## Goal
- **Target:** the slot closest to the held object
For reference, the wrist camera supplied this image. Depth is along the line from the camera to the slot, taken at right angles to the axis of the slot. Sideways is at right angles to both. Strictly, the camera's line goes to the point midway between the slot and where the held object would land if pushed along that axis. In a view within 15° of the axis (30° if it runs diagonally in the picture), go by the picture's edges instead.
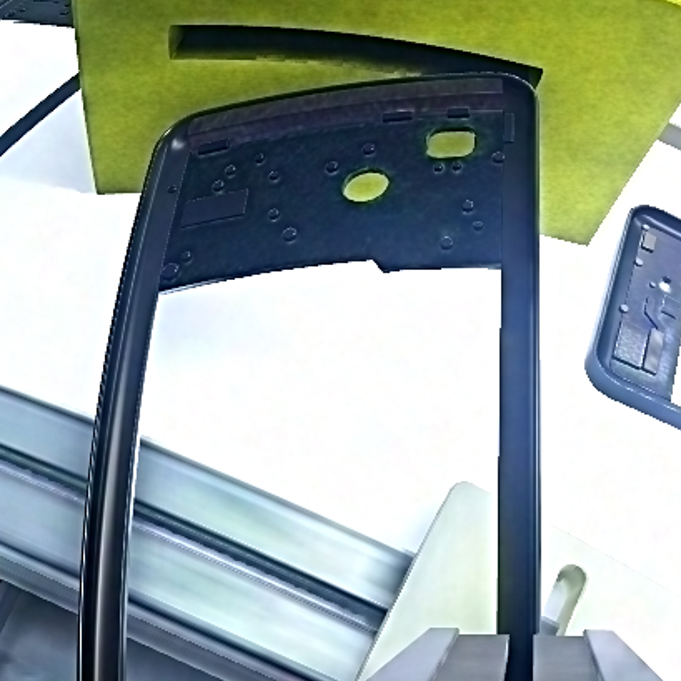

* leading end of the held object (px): [342, 93]
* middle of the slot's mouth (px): [354, 51]
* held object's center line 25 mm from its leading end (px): [328, 173]
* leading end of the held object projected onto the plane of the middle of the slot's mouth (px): [352, 57]
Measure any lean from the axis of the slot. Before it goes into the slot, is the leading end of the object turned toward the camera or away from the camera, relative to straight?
toward
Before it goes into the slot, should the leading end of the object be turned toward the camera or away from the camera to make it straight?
away
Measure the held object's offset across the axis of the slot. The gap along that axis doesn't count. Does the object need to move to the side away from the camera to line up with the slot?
No
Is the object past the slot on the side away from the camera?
Yes
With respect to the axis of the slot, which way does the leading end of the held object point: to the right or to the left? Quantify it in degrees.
3° left
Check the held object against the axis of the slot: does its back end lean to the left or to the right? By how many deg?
3° right
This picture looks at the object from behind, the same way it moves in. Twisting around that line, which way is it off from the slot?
Counterclockwise.
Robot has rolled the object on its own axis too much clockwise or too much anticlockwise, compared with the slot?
anticlockwise
